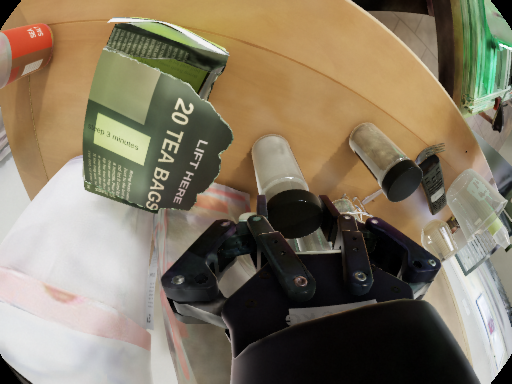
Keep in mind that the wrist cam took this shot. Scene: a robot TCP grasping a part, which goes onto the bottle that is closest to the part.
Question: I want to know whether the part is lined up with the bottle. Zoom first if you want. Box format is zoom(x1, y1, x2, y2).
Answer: zoom(230, 140, 330, 240)
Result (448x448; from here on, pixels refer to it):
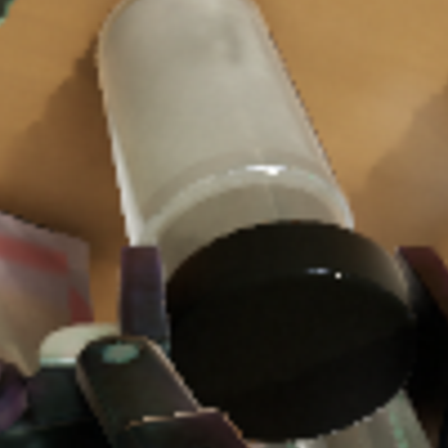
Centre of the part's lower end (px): (282, 315)
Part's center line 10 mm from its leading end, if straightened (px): (296, 358)
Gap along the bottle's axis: 1.57 cm
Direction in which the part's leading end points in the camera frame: [0.03, -0.67, 0.75]
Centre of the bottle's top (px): (247, 258)
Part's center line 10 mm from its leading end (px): (288, 358)
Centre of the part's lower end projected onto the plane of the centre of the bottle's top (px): (263, 253)
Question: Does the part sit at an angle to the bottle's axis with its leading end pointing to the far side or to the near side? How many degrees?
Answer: Far side, 4°
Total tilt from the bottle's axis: 8°
